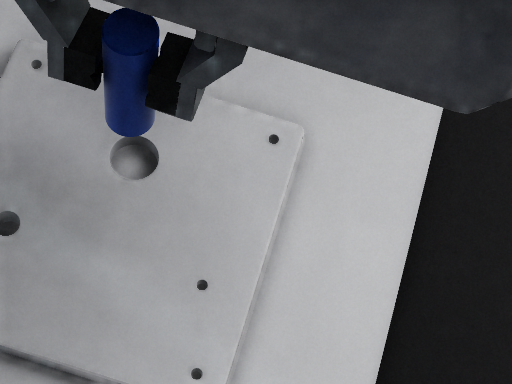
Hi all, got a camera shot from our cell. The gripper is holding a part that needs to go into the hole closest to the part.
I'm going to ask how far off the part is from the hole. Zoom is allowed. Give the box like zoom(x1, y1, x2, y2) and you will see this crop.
zoom(0, 0, 230, 230)
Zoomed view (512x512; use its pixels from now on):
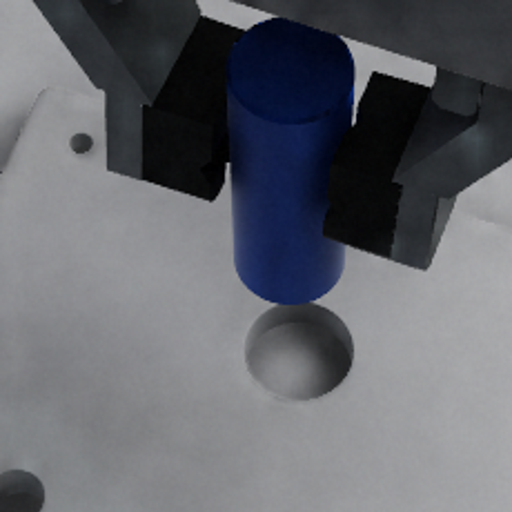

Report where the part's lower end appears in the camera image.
(289, 257)

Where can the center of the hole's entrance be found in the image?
(298, 350)

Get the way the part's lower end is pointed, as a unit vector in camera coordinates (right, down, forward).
[-0.12, 0.41, 0.90]

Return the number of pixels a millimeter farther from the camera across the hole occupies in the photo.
5.7

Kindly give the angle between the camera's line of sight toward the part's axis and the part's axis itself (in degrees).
29°

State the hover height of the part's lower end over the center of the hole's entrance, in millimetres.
33.8 mm

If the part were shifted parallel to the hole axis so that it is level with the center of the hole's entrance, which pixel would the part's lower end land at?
(291, 357)

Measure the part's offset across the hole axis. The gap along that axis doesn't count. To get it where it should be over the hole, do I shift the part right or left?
right

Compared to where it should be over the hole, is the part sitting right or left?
left

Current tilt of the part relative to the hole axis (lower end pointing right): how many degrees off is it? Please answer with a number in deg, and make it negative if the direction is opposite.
-1

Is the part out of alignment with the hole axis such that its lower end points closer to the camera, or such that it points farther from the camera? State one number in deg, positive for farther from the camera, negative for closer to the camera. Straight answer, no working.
-1

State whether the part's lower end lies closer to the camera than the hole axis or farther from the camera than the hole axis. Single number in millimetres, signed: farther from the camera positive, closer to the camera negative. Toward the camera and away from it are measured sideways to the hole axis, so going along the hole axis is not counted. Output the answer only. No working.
-1.3
